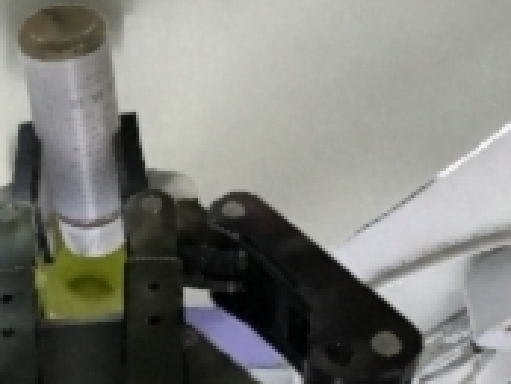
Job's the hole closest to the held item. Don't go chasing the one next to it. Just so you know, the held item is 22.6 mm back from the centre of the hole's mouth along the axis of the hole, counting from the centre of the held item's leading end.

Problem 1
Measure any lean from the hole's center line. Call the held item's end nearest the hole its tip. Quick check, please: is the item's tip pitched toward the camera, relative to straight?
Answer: Yes

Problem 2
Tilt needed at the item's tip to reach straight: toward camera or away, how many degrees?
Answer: Away, 13.4°

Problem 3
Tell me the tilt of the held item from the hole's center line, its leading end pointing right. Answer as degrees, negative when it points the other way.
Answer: 9.5

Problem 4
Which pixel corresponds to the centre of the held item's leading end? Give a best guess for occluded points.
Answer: (95, 233)

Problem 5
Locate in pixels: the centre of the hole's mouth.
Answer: (91, 266)

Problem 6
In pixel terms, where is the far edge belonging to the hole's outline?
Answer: (94, 235)

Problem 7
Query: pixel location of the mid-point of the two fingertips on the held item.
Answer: (81, 145)

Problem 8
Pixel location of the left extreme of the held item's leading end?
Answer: (62, 234)

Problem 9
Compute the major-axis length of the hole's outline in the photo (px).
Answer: 70 px

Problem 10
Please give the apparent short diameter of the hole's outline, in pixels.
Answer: 63 px

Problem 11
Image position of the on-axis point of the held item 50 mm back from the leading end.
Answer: (75, 107)

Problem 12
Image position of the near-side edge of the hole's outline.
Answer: (88, 298)

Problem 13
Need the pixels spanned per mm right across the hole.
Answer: 2.9

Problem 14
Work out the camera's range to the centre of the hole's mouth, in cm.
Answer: 25.0 cm

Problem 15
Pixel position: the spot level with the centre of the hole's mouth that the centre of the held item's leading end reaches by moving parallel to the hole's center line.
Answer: (92, 266)

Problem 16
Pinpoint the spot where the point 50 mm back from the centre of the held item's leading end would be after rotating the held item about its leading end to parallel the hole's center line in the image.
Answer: (103, 138)

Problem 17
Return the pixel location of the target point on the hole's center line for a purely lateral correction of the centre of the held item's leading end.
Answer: (94, 234)
